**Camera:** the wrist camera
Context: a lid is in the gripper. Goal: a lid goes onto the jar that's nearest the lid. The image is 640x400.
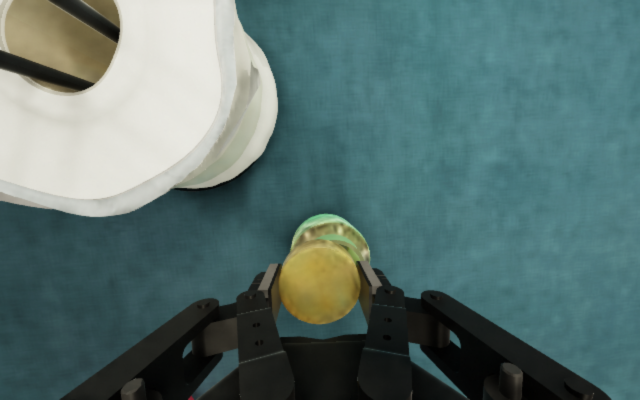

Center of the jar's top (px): [333, 271]
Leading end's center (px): [319, 275]
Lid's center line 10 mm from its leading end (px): [319, 283]
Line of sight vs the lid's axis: 25.6°
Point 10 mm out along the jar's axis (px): [335, 278]
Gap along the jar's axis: 3 mm
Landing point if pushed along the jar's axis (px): [318, 273]
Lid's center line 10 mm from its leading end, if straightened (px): [320, 283]
